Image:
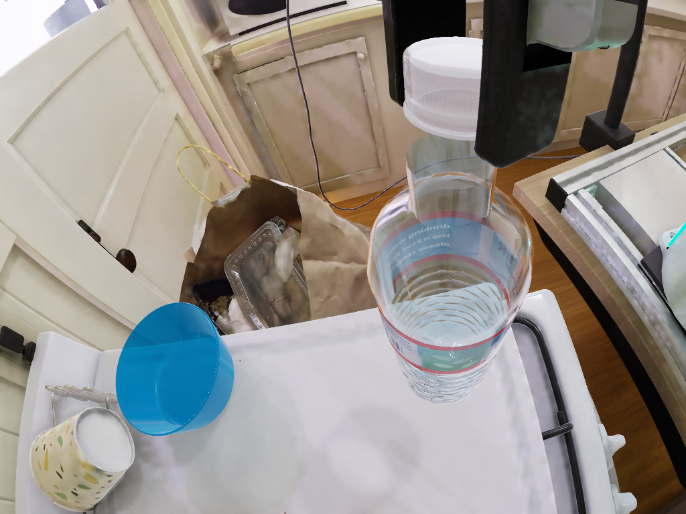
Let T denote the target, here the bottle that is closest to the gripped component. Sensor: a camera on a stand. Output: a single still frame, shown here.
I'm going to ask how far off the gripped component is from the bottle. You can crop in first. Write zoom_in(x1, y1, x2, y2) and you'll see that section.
zoom_in(380, 40, 590, 250)
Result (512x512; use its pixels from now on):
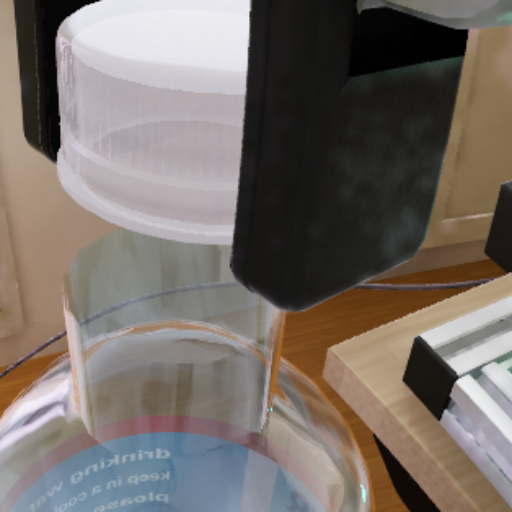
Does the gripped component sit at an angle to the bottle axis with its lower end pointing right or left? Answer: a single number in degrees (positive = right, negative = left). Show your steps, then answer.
Lower end at (201, 169)
10 mm back along its center line: (203, 75)
If it were straight, that would be at (198, 78)
The difference has a component of 5.8 px right
At about 10.88 px/mm, that's 5.8 / 10.88 = 0.5 mm
Its top leans asin(0.5 / 10) = 3° that way, so its lower end points left
So: -3
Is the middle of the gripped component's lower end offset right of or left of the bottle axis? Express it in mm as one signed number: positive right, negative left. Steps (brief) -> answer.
Lower end at (201, 169), bottle at (173, 283)
Gap along the axis ≈ 13.5 mm
Pushed straight on, it lands at (201, 274)
Its miss has a component of 27.9 px right
Scale that way ≈ 9.17 px/mm
Offset = 27.9 / 9.17 = 3.0 mm
So: 3.0
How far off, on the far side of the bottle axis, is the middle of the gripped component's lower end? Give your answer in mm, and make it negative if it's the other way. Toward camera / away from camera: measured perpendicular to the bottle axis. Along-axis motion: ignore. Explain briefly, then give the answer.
Lower end at (201, 169), bottle at (173, 283)
Gap along the axis ≈ 13.5 mm
Pushed straight on, it lands at (201, 274)
Its miss has a component of 10.6 px away from the camera
Scale that way ≈ 5.85 px/mm
Offset = 10.6 / 5.85 = 1.8 mm
So: 1.8
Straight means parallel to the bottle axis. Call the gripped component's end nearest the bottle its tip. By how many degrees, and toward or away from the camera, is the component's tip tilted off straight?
5 degrees, toward the camera.
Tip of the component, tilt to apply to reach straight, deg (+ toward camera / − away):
-5°
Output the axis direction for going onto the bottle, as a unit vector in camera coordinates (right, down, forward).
[0.24, 0.55, 0.80]
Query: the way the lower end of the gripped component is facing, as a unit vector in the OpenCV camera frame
[0.16, 0.61, 0.77]
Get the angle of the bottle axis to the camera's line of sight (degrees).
50 degrees
